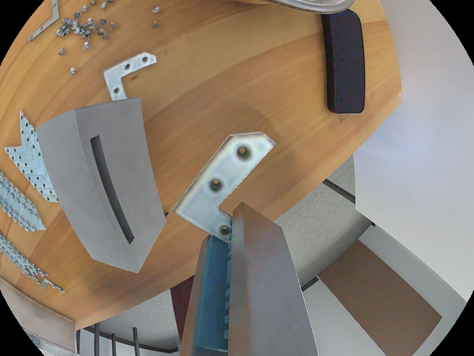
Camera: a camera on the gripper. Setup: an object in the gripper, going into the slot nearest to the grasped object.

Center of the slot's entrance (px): [112, 196]
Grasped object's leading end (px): [172, 210]
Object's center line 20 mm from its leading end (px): [220, 207]
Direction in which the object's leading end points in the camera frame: [-0.99, 0.09, 0.07]
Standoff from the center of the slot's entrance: 26.9 mm
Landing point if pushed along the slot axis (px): [121, 206]
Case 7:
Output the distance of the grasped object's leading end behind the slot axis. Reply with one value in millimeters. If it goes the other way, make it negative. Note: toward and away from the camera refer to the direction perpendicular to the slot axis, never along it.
7.1
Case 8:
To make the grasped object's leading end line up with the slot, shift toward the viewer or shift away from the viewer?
Toward
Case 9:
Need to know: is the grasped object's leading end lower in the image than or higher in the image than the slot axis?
Lower
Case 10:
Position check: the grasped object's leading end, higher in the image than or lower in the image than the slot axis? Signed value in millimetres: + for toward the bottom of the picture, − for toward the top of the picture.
3.7
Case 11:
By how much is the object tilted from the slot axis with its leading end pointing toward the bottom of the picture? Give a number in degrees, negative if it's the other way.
5
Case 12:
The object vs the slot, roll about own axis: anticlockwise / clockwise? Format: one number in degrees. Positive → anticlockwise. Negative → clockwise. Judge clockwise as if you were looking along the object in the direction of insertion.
-1
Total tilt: 5 degrees
